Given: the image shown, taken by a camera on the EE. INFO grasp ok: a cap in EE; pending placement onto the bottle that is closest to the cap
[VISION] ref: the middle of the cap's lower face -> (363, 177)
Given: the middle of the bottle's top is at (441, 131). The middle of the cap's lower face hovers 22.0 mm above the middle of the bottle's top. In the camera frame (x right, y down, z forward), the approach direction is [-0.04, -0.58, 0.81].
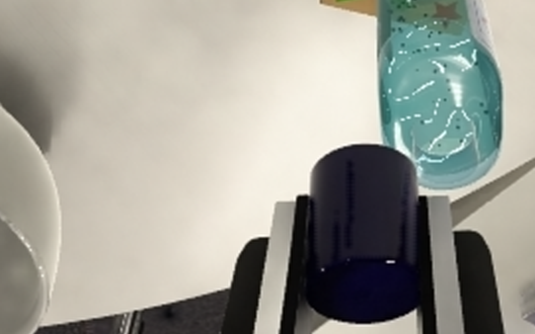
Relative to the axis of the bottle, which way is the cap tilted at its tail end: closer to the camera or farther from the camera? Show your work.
Leading end at (363, 177)
20 mm back along its center line: (366, 263)
If it were straight, that would be at (364, 257)
The difference has a component of 6.4 px farther from the camera
At about 3.39 px/mm, that's 6.4 / 3.39 = 1.9 mm
Its tail end leans asin(1.9 / 20) = 5° that way, so its leading end points closer to the camera
=> Farther

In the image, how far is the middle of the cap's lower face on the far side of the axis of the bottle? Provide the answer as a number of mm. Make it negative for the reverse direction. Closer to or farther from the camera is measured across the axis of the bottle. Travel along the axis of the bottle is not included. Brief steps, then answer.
Leading end at (363, 177), bottle at (441, 131)
Gap along the axis ≈ 22.0 mm
Pushed straight on, it lands at (363, 106)
Its miss has a component of 29.5 px closer to the camera
Scale that way ≈ 3.14 px/mm
Offset = 29.5 / 3.14 = 9.4 mm
=> -9.4
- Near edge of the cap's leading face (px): (359, 142)
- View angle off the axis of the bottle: 44°
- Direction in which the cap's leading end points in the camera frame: [-0.06, -0.65, 0.76]
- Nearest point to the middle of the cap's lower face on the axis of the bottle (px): (450, 202)
